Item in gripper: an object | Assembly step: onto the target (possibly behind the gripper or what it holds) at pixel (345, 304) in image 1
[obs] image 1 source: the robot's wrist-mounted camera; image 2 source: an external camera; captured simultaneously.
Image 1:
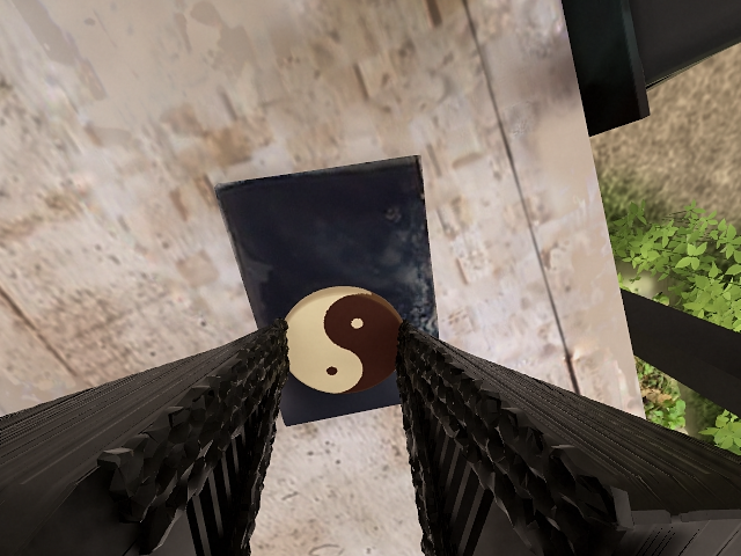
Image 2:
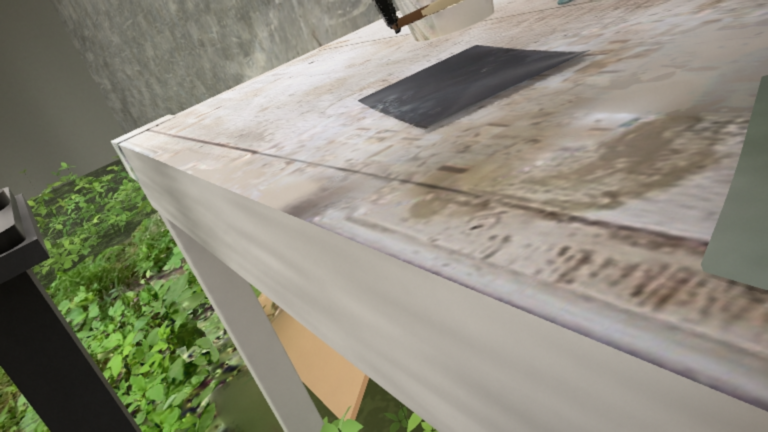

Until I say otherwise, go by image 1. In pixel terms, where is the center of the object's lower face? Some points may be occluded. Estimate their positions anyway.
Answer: [344, 340]
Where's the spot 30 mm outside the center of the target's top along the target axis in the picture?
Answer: [344, 336]
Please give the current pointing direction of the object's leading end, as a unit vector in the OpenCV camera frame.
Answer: [-0.08, -0.40, 0.91]
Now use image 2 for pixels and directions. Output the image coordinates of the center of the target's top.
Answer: [455, 81]
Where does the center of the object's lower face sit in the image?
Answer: [433, 13]
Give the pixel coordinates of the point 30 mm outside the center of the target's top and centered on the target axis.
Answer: [436, 21]
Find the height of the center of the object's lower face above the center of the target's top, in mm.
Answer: 34 mm
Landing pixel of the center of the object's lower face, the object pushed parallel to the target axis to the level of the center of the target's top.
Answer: [456, 81]
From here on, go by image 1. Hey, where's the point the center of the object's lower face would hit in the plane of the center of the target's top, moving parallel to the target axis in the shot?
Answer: [345, 303]
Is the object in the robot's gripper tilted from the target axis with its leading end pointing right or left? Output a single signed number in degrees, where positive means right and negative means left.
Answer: -1
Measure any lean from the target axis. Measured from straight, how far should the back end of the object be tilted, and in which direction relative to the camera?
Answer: 7°, toward the camera
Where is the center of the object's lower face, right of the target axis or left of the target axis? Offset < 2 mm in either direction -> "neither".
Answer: neither
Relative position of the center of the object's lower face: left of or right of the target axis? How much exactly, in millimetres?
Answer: 0 mm
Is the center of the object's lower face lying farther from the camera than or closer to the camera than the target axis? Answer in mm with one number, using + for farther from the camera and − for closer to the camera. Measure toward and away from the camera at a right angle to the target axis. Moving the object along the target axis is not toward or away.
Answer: -1
